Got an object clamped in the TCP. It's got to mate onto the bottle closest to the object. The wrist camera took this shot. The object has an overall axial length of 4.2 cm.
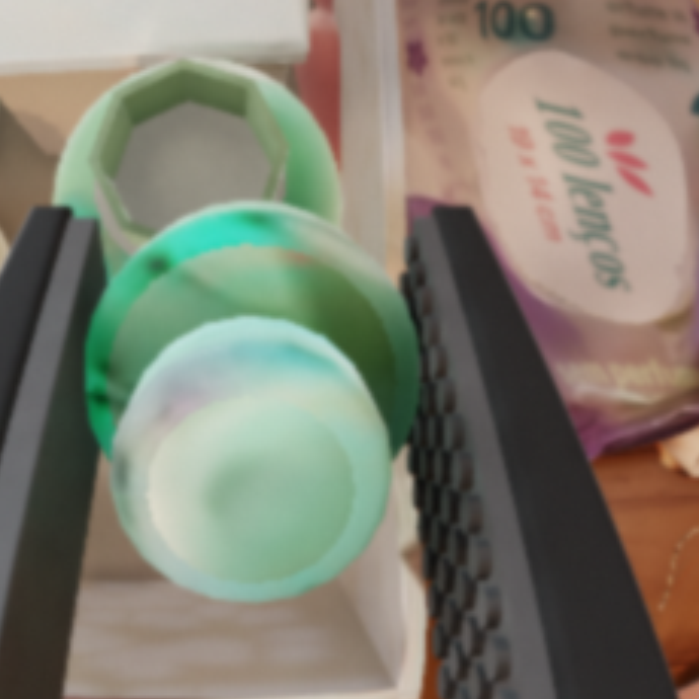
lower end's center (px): [252, 344]
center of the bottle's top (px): [189, 152]
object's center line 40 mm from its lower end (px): [251, 482]
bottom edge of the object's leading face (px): [252, 478]
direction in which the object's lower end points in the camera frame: [0.04, -0.13, 0.99]
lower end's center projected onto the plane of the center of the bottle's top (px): [249, 348]

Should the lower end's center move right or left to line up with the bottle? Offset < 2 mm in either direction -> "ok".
left

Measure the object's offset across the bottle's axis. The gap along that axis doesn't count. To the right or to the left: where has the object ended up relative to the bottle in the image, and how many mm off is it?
To the right, 8 mm

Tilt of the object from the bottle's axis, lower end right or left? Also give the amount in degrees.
right, 1 deg

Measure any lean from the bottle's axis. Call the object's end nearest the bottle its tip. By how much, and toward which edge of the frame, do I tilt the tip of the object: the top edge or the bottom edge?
15° toward the bottom edge

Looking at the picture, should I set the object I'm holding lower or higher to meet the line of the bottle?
higher

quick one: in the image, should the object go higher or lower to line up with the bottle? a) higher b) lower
a
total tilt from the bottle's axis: 16 deg
